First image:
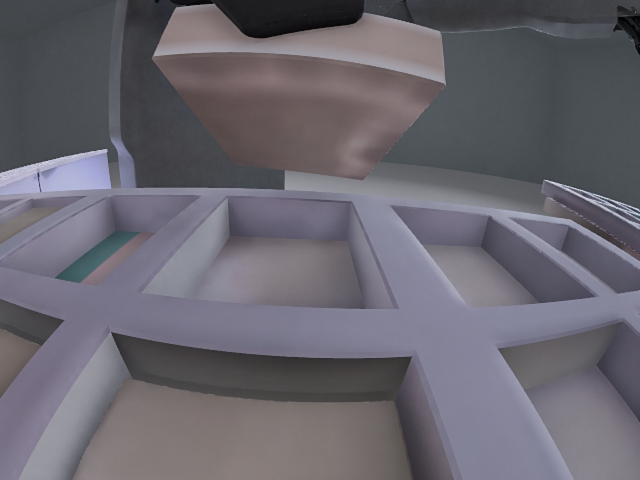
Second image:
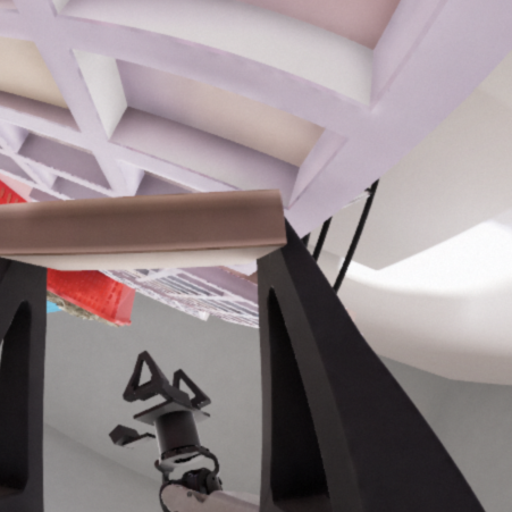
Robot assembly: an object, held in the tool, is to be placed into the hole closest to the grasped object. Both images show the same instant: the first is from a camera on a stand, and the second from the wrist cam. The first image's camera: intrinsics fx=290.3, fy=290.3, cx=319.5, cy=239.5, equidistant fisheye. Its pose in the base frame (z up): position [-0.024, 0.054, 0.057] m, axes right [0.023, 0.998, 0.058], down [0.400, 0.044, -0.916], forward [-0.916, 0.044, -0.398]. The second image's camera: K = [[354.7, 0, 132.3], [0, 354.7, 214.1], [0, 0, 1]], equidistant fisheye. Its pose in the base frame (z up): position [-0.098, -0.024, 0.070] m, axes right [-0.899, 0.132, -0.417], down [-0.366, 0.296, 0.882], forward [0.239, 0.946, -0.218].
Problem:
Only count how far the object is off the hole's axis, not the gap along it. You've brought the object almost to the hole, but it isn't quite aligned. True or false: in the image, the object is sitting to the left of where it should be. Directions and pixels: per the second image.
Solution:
True

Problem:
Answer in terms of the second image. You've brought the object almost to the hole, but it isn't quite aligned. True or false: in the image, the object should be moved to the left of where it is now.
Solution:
False
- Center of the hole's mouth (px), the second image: (198, 136)

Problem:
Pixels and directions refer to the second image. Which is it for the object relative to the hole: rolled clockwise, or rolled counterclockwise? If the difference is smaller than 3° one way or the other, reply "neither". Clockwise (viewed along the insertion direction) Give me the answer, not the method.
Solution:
neither
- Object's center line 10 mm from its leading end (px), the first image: (303, 95)
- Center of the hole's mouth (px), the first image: (279, 231)
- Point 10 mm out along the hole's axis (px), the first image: (279, 189)

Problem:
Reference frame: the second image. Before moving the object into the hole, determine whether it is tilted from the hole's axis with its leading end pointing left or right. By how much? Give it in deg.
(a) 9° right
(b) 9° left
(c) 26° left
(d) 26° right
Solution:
c
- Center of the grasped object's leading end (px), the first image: (296, 138)
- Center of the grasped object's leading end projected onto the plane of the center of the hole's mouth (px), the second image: (180, 138)
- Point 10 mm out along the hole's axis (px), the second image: (182, 173)
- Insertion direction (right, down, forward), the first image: [-0.06, 0.92, 0.40]
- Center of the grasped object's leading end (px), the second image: (144, 218)
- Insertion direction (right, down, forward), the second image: [0.42, -0.88, 0.22]
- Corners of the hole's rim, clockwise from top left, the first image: (227, 197), (351, 202), (397, 308), (138, 292)
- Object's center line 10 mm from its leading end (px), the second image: (145, 262)

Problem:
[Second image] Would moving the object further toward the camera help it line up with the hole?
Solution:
Yes
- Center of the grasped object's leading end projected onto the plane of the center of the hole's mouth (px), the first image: (293, 240)
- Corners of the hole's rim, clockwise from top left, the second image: (69, 48), (348, 136), (288, 209), (107, 141)
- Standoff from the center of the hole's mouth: 21.8 mm
